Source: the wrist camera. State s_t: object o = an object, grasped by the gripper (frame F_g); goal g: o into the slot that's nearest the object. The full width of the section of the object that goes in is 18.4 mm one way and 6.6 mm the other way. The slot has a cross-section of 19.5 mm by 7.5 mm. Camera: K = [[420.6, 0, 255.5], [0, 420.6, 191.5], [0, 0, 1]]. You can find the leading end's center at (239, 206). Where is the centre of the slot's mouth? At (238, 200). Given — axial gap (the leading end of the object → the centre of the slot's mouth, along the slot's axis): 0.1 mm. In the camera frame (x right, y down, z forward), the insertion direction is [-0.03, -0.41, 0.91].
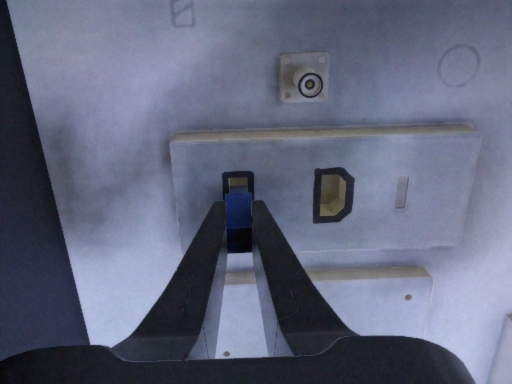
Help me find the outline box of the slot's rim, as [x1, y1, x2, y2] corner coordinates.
[228, 177, 249, 222]

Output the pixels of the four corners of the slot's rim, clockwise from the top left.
(228, 177), (247, 177), (249, 221), (230, 222)

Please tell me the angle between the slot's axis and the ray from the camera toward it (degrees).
25.7°

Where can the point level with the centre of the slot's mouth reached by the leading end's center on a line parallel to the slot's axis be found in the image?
(239, 206)

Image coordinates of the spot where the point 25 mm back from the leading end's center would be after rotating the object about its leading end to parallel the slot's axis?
(239, 239)

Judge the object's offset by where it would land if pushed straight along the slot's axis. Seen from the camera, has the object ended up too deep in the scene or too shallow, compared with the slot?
Too deep

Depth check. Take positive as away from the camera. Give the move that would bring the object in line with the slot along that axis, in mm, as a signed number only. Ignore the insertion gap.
-3

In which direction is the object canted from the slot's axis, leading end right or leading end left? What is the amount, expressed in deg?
Left, 0.7°
